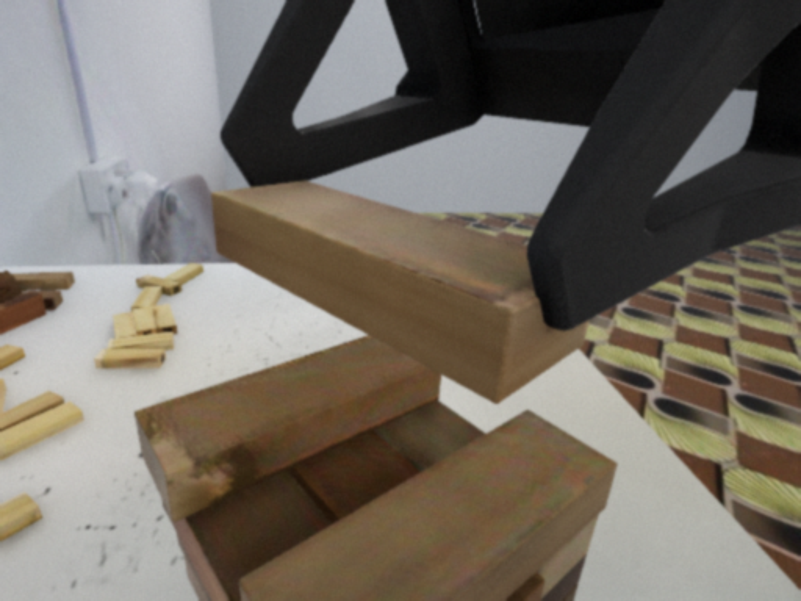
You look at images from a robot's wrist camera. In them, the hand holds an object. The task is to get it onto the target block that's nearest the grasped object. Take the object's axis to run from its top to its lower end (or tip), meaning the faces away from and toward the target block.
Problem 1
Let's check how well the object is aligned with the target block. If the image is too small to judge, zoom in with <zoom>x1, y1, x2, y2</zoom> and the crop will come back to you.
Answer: <zoom>180, 111, 670, 601</zoom>
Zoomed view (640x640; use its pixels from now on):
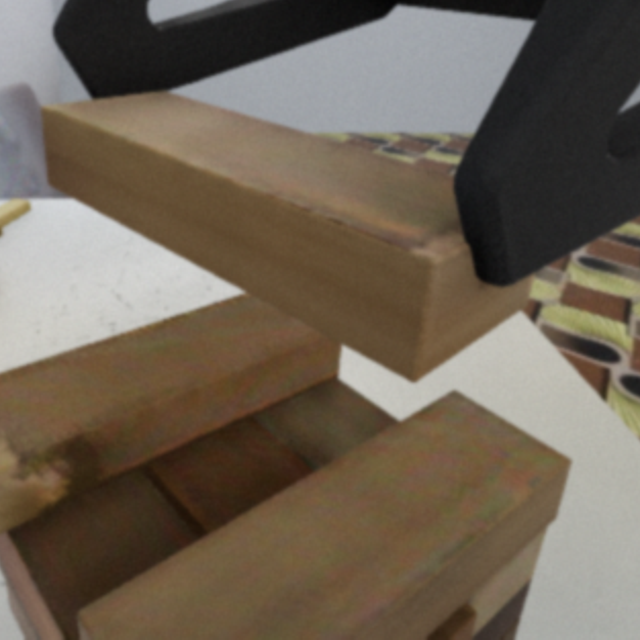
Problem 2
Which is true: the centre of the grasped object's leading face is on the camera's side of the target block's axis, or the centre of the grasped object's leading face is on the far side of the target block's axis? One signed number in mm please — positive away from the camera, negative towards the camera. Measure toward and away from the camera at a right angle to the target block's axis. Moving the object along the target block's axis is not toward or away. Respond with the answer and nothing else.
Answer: -3
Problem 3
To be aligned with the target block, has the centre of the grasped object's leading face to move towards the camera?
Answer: No
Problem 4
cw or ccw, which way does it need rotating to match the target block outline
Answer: cw
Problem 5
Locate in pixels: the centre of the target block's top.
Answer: (249, 485)
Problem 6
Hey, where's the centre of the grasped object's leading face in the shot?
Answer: (249, 236)
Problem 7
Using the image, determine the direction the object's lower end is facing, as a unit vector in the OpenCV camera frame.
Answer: [-0.05, 0.91, 0.41]
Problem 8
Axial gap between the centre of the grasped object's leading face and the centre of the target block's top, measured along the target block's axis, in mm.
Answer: 46 mm
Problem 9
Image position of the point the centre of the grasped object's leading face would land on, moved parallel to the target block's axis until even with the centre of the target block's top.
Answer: (243, 496)
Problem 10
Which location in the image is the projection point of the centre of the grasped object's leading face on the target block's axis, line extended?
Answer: (257, 229)
